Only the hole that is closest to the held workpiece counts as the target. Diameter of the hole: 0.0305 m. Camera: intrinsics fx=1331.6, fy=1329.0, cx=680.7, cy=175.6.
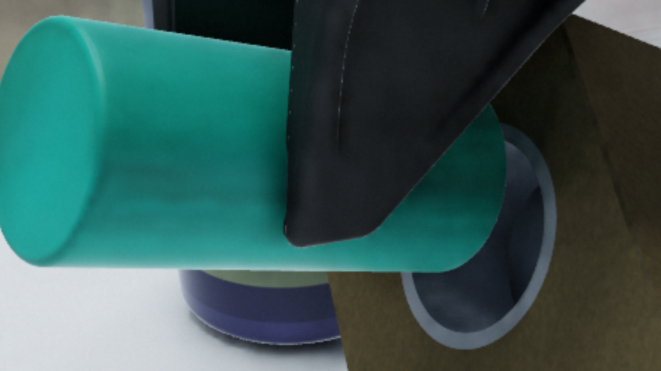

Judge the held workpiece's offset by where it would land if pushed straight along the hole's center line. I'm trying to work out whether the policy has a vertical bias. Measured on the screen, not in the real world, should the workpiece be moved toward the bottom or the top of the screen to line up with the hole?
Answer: Bottom
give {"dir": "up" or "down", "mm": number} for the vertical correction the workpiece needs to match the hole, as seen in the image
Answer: {"dir": "down", "mm": 8.0}
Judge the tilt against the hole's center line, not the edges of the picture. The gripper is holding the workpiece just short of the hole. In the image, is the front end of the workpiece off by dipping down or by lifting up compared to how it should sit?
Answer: up
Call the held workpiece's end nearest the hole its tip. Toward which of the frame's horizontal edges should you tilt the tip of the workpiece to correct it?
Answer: Toward the bottom edge
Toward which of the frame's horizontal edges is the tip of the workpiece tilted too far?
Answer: Toward the top edge
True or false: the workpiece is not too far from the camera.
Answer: False
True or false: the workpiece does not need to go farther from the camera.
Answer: True
